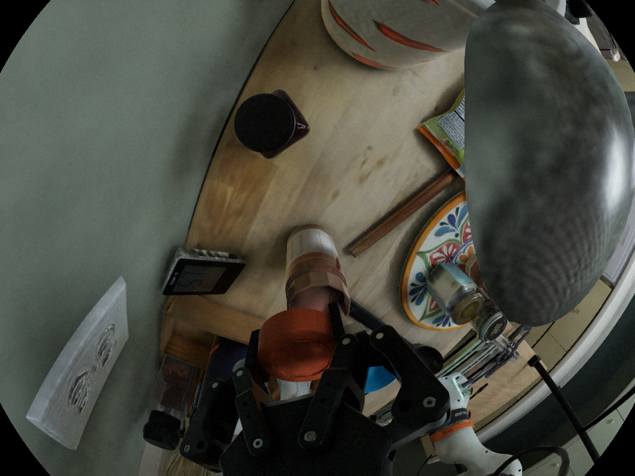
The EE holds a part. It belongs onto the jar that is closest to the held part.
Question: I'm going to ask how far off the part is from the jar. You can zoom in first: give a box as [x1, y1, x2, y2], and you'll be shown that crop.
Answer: [210, 250, 370, 410]
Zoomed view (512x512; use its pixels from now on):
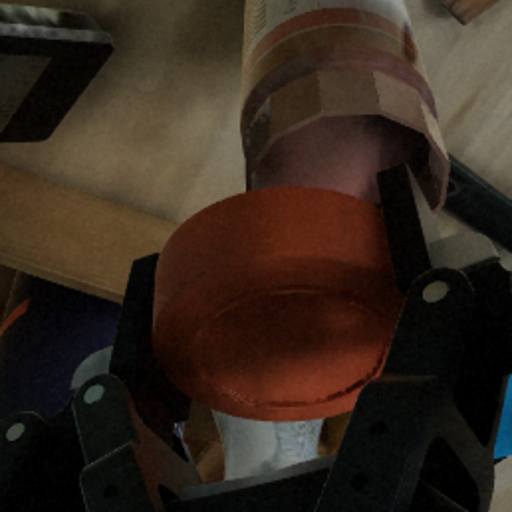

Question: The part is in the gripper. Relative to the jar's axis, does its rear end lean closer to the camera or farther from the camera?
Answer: Closer

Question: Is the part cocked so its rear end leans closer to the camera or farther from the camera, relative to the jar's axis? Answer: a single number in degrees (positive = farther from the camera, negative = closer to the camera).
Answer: -3

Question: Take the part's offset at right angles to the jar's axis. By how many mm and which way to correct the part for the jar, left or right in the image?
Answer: 16 mm right

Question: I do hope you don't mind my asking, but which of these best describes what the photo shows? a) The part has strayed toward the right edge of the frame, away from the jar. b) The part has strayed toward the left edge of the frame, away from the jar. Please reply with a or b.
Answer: b

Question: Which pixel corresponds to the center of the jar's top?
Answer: (348, 190)

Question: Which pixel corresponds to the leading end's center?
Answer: (287, 283)

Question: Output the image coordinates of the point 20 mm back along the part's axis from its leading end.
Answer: (292, 351)

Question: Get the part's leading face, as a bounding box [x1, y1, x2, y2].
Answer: [156, 185, 416, 361]

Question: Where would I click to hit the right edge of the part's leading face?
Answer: (417, 268)

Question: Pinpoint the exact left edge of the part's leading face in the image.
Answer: (157, 292)

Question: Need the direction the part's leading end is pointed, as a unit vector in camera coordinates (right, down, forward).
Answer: [-0.11, -0.39, 0.92]

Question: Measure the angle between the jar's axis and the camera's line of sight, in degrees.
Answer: 43 degrees

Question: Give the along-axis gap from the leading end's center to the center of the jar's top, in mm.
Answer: 27 mm

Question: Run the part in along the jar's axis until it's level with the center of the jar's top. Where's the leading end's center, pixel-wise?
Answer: (282, 200)

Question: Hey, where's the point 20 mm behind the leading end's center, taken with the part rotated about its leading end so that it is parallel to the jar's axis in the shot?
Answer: (291, 355)
